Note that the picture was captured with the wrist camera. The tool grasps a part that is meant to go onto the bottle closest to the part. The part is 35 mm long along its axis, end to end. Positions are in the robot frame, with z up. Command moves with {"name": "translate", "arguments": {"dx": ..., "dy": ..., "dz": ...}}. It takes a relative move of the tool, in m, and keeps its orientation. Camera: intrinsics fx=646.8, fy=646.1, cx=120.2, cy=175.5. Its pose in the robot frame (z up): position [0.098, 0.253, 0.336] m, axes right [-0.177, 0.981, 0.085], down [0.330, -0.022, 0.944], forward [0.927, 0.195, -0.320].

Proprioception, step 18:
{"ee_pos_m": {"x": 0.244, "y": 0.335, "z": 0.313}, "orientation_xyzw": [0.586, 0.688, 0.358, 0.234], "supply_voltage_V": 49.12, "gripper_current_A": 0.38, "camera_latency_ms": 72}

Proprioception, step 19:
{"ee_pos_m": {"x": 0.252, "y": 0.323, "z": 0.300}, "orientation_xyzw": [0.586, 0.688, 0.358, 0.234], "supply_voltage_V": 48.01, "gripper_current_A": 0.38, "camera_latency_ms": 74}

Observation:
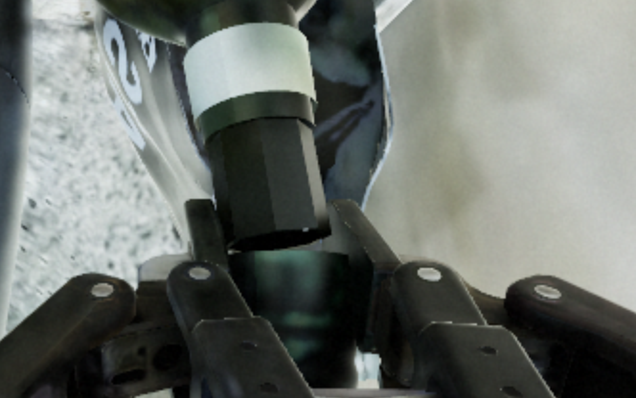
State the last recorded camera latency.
74 ms
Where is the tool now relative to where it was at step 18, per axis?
{"x": 0.008, "y": -0.012, "z": -0.013}
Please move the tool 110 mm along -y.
{"name": "translate", "arguments": {"dx": 0.000, "dy": -0.110, "dz": 0.000}}
